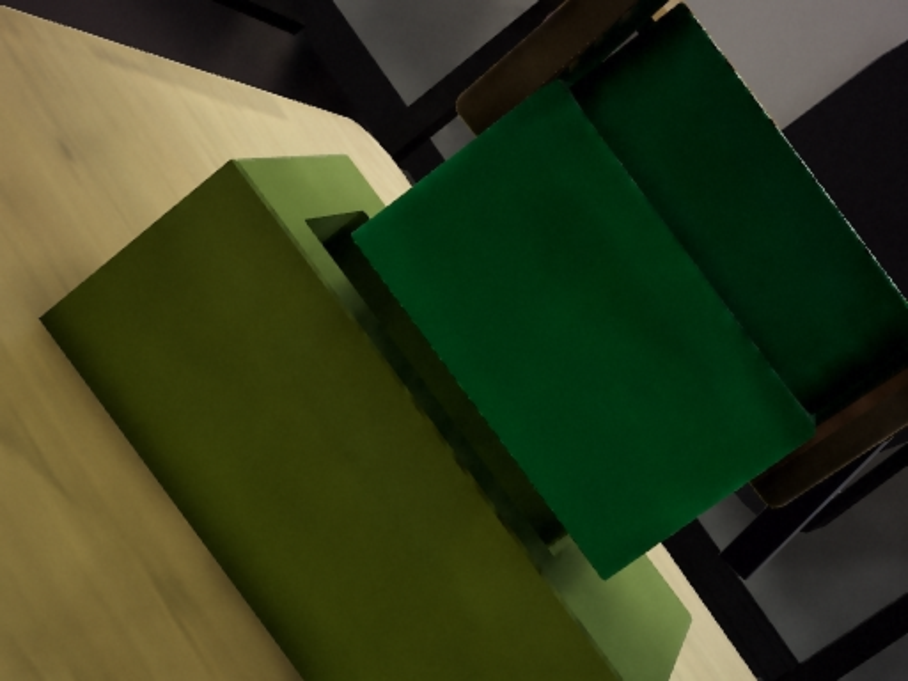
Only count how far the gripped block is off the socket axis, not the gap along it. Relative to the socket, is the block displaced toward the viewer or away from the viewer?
Toward the viewer
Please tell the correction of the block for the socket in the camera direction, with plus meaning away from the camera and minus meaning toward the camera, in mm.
+16 mm
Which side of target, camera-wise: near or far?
Near.
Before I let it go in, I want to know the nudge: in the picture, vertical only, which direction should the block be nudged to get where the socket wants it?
Up
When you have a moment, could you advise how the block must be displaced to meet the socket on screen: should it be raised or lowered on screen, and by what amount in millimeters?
Raised, 6 mm
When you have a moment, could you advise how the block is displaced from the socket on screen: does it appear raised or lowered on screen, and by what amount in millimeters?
Lowered, 6 mm
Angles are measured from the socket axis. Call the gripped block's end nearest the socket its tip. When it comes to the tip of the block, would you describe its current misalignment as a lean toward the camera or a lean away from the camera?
Toward
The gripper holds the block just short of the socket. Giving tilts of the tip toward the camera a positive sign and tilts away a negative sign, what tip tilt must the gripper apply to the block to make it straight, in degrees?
-2°
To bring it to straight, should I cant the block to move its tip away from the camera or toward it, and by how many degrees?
Tip away from the camera, 2°
